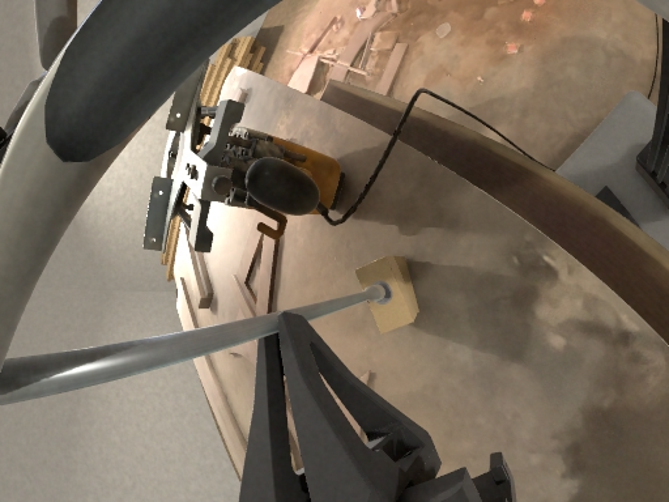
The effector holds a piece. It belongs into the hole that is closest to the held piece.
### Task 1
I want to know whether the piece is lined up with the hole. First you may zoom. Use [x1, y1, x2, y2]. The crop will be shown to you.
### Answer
[310, 210, 450, 350]
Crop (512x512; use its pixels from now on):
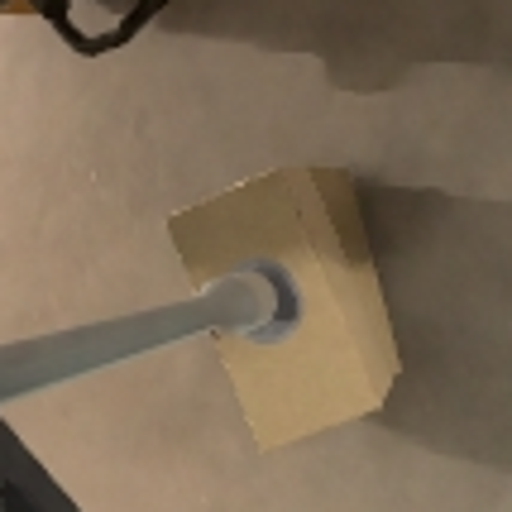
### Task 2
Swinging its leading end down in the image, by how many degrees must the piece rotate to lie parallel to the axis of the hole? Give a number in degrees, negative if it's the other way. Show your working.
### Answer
Leading end at (252, 299)
50 mm back along its center line: (203, 307)
If it were straight, that would be at (209, 323)
The difference has a component of 15.0 px up in the image
At about 4.44 px/mm, that's 15.0 / 4.44 = 3.4 mm
Its back end leans asin(3.4 / 50) = 4° that way, so its leading end points down in the image
Answer: -4
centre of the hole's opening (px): (262, 301)
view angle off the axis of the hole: 12°
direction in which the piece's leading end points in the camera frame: [0.35, 0.08, 0.93]
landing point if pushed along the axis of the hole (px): (265, 291)
